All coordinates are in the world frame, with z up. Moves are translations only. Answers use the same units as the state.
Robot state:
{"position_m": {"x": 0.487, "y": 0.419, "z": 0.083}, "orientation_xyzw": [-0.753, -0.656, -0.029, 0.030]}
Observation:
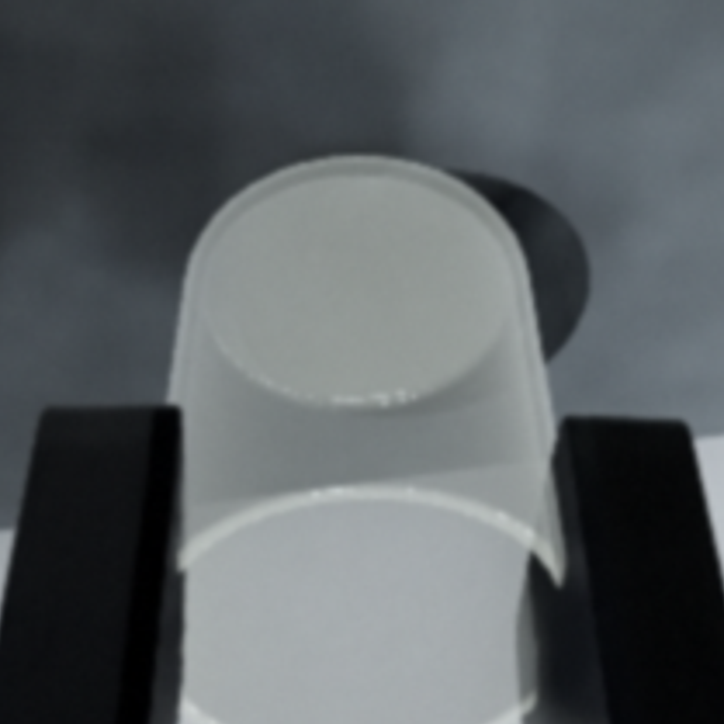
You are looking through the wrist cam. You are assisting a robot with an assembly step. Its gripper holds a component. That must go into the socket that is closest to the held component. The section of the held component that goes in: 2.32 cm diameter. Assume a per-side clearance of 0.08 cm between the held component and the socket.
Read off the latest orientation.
[-0.753, -0.656, -0.029, 0.030]
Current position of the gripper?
{"x": 0.487, "y": 0.419, "z": 0.083}
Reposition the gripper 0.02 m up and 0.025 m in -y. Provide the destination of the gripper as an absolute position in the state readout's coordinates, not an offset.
{"x": 0.487, "y": 0.394, "z": 0.103}
